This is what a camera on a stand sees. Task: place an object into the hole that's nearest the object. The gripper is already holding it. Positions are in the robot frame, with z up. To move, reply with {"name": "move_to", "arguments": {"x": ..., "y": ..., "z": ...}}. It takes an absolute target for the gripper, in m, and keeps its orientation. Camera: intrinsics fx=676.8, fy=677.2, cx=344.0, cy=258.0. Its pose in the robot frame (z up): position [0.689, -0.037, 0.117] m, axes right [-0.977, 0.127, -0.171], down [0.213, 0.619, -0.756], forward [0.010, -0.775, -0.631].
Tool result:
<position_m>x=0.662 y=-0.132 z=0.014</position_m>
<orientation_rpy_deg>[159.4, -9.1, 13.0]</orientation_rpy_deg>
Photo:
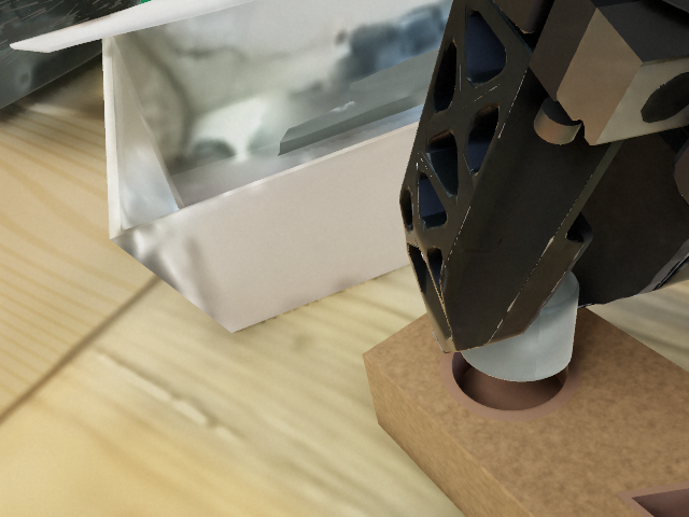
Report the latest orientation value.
[159.4, -9.1, 13.0]
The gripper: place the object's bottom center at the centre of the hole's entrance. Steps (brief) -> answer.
Now at x=0.662 y=-0.132 z=0.014
Move by x=0.001 y=-0.002 z=-0.006
x: 0.662 + 0.001 = 0.663
y: -0.132 - 0.002 = -0.134
z: 0.014 - 0.006 = 0.008
Final answer: {"name": "move_to", "arguments": {"x": 0.663, "y": -0.134, "z": 0.008}}
